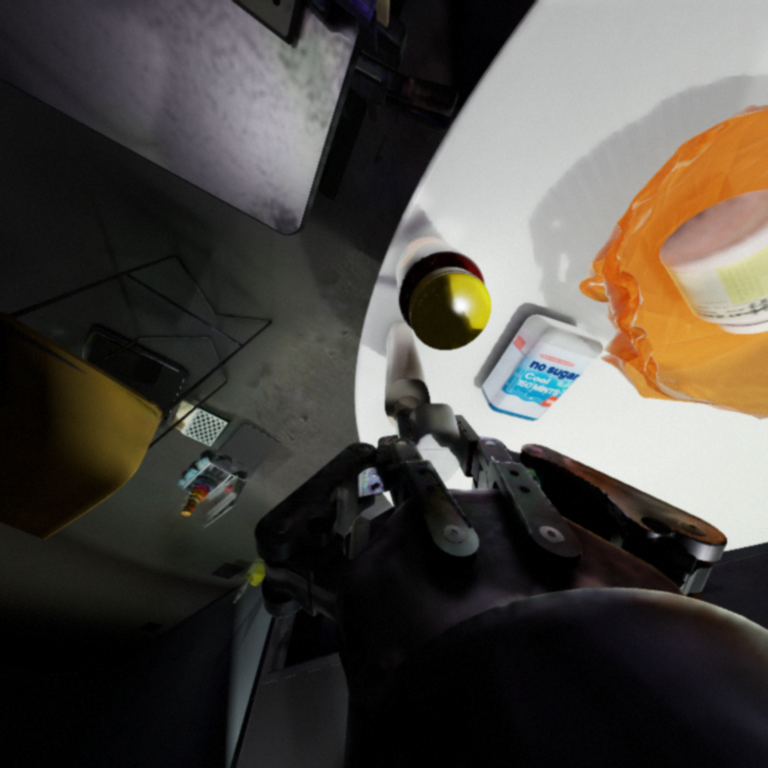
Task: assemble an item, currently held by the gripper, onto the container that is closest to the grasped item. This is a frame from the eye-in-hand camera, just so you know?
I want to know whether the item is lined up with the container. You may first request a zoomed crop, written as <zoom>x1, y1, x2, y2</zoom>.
<zoom>370, 370, 480, 480</zoom>
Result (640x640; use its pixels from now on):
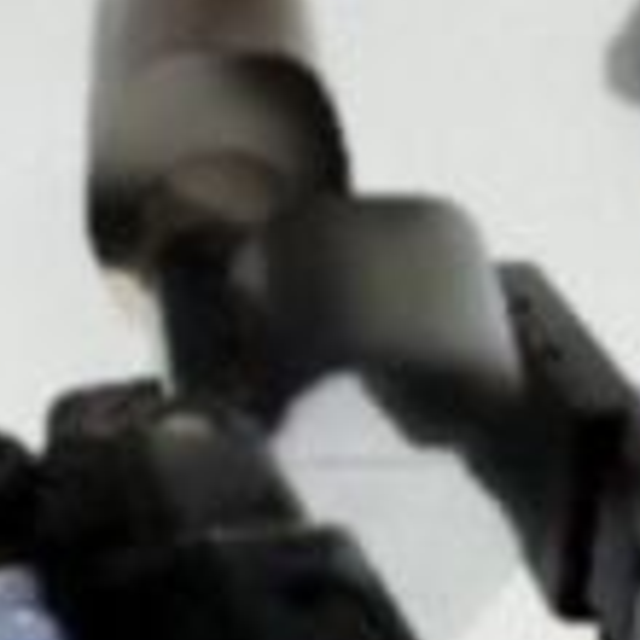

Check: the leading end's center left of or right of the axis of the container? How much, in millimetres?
12 mm right

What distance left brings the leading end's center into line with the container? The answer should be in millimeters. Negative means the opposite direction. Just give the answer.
12

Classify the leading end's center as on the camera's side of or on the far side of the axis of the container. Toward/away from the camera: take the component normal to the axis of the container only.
Far side

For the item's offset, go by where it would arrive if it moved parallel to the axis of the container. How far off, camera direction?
3 mm too far from the camera.

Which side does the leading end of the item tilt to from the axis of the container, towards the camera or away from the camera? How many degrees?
2° towards

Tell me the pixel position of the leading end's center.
(350, 351)

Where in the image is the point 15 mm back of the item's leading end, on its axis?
(373, 464)

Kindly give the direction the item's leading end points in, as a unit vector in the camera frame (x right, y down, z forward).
[-0.01, -0.60, 0.80]

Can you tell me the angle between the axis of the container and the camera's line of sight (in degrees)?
43

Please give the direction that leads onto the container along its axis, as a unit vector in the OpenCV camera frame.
[0.01, -0.58, 0.81]

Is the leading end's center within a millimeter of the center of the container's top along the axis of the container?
No

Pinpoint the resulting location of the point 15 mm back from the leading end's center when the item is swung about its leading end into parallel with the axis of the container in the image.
(370, 461)

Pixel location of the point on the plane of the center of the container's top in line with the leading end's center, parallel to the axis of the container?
(338, 288)

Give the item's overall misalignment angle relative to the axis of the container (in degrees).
2
